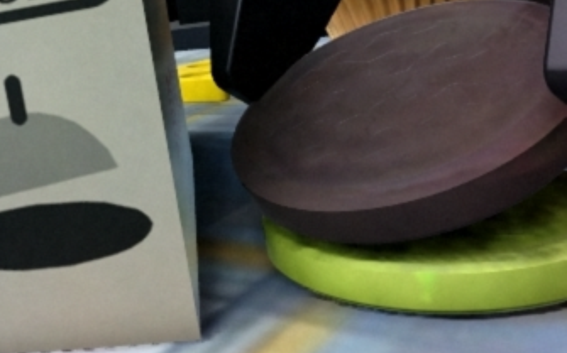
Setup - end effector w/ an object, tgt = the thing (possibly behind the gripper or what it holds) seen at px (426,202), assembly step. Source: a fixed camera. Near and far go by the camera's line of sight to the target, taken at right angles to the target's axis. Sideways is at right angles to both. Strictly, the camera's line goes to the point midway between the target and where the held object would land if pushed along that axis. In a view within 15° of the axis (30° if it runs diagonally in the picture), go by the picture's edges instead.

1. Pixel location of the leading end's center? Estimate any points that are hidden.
[405, 129]
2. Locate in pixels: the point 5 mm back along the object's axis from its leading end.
[391, 99]
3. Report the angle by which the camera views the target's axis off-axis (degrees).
72 deg
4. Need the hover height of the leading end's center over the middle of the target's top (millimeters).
11.1 mm
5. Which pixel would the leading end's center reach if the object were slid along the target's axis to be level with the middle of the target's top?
[417, 209]
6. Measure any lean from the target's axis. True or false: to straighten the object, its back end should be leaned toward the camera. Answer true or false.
false
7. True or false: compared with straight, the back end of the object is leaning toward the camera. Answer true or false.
true
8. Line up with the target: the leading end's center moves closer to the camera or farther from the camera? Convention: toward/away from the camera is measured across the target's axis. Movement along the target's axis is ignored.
Farther
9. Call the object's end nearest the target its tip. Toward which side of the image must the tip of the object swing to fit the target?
Left
